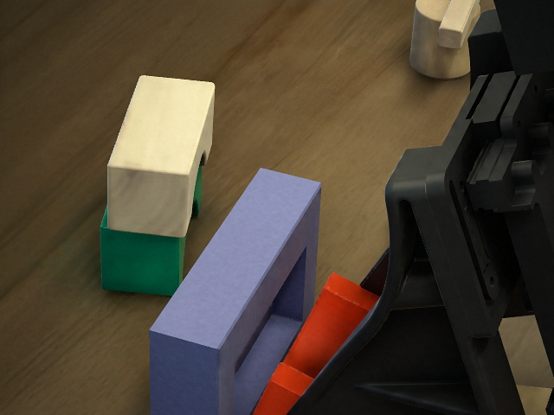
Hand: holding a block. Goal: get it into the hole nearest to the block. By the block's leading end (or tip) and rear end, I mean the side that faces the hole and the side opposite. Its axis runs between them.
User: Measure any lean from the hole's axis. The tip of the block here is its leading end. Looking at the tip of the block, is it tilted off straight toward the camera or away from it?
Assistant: Toward

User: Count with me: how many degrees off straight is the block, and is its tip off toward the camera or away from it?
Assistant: 11 degrees, toward the camera.

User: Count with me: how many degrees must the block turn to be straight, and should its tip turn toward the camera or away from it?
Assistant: 11 degrees, away from the camera.

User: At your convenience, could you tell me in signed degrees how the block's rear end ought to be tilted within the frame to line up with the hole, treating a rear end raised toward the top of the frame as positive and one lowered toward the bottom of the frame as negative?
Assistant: +13°

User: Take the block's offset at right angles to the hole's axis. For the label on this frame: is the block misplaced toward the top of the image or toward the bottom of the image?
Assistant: Bottom
